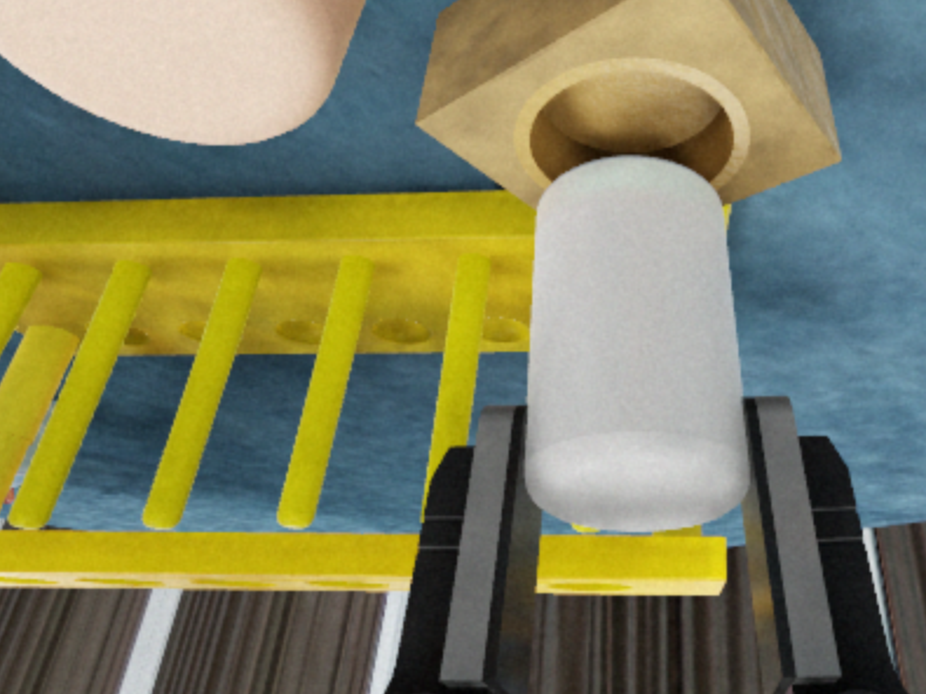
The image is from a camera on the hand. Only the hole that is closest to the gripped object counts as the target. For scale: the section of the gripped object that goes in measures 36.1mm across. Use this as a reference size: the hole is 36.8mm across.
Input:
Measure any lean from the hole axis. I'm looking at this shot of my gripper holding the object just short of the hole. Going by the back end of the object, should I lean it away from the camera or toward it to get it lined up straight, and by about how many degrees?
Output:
Away from the camera, 4°

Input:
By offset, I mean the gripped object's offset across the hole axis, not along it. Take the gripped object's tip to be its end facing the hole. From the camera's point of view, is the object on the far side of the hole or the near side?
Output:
The far side

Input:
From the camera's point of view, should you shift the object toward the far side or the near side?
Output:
The near side
